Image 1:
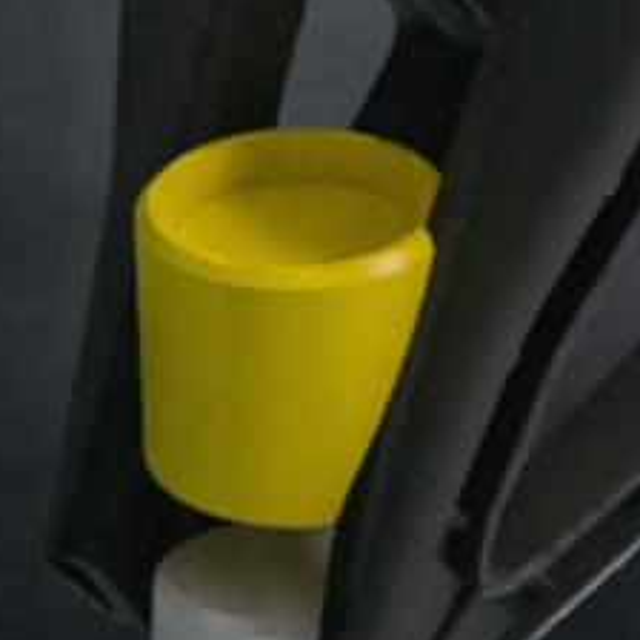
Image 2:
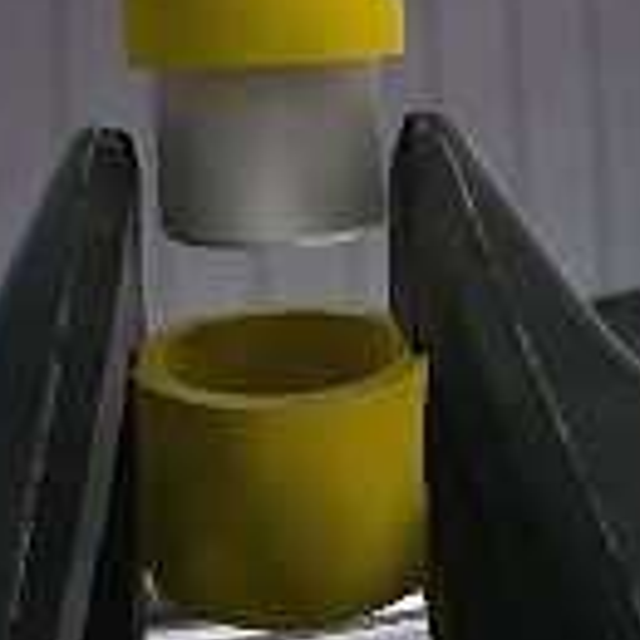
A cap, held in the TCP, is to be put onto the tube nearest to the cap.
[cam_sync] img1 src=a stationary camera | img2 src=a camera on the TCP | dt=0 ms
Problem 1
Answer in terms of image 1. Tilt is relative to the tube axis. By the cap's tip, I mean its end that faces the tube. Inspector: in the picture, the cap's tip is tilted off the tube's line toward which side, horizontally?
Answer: Right

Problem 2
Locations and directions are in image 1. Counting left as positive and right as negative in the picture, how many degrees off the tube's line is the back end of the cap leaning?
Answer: 3°

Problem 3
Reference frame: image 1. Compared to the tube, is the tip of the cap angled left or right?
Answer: Right.

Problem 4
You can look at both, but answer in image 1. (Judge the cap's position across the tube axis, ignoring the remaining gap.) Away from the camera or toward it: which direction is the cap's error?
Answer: Away from the camera.

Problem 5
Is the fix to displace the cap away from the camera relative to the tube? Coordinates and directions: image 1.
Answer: No

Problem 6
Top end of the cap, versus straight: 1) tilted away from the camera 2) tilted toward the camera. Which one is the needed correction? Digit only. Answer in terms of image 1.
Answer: 1

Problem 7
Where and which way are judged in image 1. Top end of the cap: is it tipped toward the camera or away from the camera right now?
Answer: toward

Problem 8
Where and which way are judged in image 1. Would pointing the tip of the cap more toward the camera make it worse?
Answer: No

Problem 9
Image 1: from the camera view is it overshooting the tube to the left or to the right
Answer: to the right
